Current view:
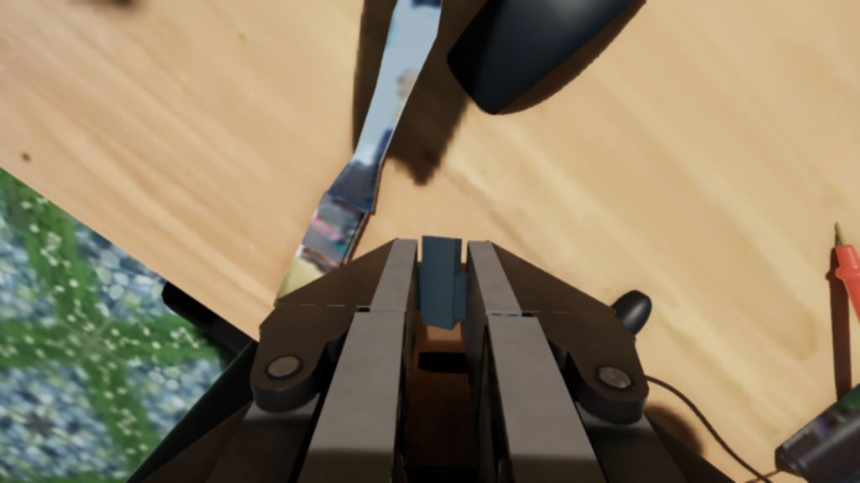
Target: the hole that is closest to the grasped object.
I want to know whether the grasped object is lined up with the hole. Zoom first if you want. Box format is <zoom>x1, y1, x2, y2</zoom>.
<zoom>320, 190, 560, 430</zoom>
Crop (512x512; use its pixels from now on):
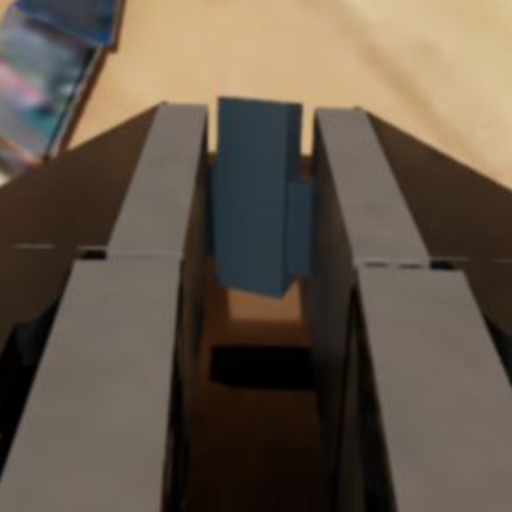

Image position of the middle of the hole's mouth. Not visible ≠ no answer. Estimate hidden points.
(280, 366)

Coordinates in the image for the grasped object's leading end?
(255, 284)

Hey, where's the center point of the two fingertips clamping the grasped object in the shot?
(258, 208)

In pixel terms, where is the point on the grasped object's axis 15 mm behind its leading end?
(259, 169)

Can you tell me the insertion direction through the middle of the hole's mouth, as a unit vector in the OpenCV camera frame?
[-0.01, 0.95, 0.30]

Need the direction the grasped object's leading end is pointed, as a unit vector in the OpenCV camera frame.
[-0.02, 0.98, 0.18]

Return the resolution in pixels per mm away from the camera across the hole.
4.7

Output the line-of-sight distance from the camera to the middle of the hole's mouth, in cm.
10.6 cm

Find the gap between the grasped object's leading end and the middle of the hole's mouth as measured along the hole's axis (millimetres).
13.6

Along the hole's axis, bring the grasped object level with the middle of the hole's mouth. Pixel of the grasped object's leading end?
(253, 374)

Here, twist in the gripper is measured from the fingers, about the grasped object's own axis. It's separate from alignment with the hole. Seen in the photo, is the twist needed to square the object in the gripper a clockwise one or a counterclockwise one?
It's a counterclockwise twist.

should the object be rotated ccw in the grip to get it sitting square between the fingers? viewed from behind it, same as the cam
yes

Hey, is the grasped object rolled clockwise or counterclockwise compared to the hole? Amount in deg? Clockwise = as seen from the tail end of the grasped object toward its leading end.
24° clockwise

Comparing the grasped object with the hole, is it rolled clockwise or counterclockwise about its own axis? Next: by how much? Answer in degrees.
24° clockwise

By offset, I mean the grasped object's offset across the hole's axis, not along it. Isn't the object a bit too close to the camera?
Yes

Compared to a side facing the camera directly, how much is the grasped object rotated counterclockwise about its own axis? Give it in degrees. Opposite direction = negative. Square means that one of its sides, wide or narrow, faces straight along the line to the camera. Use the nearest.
-23

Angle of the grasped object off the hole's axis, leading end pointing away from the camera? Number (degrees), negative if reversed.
-7
